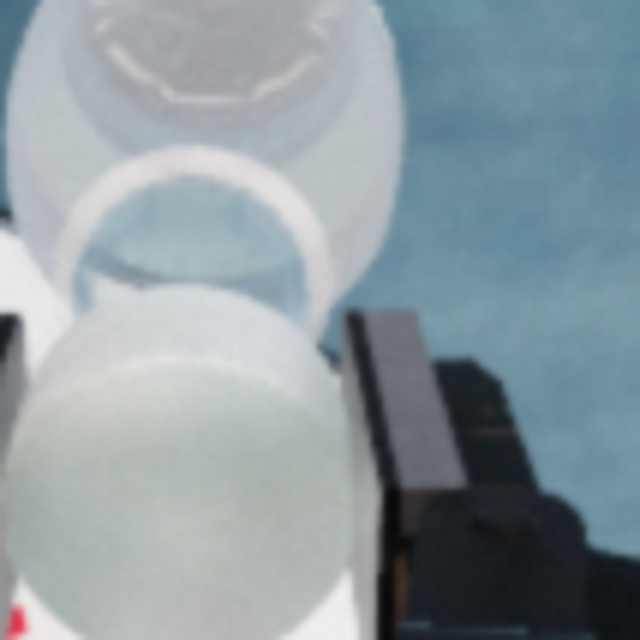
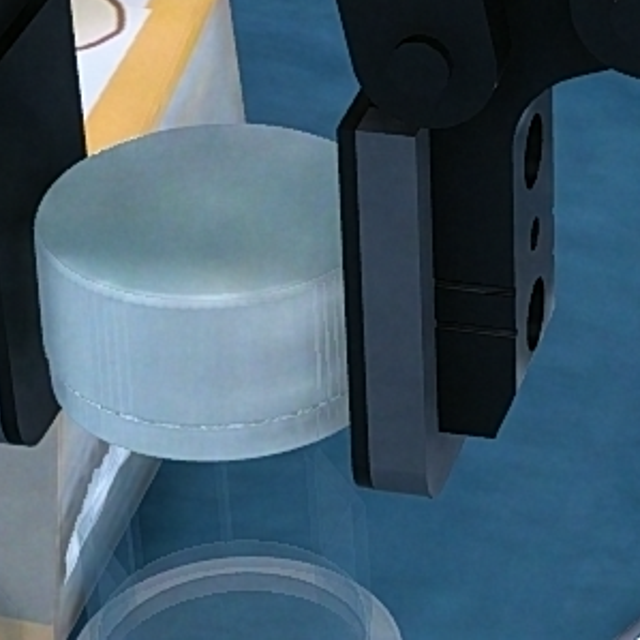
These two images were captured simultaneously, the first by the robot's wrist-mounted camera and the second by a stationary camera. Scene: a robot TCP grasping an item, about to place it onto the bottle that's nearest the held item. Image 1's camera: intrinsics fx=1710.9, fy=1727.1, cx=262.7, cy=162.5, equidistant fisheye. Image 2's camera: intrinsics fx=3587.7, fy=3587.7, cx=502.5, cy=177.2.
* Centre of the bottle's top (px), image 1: (188, 342)
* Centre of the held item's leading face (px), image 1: (184, 433)
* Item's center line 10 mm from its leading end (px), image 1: (181, 485)
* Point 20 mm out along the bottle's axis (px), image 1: (182, 423)
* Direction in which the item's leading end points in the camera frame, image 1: [-0.02, -0.32, 0.95]
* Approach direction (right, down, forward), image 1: [-0.02, -0.27, 0.96]
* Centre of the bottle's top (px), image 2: (221, 515)
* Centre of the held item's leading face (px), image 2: (224, 366)
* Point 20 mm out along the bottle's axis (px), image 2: (204, 333)
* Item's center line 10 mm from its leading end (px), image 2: (217, 269)
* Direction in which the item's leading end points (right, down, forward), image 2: [0.02, 0.87, 0.50]
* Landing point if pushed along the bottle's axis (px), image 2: (235, 491)
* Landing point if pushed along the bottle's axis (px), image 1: (187, 376)
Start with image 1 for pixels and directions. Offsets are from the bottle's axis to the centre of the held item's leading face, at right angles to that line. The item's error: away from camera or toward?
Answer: Away from the camera.
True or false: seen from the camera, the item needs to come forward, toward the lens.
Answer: True
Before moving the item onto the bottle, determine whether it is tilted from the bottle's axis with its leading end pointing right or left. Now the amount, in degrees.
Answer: 0°
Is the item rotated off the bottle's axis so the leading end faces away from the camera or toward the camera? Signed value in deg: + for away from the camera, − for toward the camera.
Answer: -3
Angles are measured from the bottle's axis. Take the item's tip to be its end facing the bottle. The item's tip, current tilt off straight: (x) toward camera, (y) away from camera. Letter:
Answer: x
